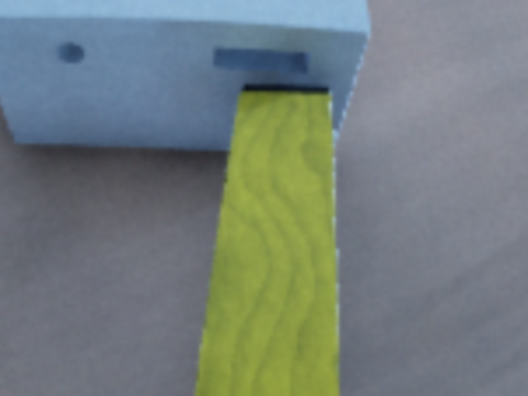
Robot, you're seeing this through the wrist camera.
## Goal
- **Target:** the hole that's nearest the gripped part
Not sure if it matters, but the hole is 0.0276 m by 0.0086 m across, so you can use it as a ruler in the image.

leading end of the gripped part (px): (286, 86)
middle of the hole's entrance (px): (261, 60)
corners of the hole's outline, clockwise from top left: (214, 47), (311, 53), (307, 73), (213, 67)
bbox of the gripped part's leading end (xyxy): [244, 83, 328, 89]
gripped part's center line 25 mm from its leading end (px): (282, 144)
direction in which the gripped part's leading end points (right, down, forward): [0.02, -0.75, 0.66]
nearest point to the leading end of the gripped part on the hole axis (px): (261, 72)
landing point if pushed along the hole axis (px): (285, 73)
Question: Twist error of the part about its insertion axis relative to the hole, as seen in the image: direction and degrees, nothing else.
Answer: counterclockwise 7.2°
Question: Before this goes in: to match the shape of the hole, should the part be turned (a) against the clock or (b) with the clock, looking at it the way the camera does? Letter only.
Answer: b
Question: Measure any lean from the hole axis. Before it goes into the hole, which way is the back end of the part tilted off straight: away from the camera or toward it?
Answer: The back end is tilted 11.2° toward the camera.
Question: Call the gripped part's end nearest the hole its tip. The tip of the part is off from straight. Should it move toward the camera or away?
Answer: toward
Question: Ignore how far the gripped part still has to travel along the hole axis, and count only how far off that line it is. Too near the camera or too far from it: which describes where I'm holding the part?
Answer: Too far from it.
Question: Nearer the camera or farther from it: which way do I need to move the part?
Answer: Nearer the camera.
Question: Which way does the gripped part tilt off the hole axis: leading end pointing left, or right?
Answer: right
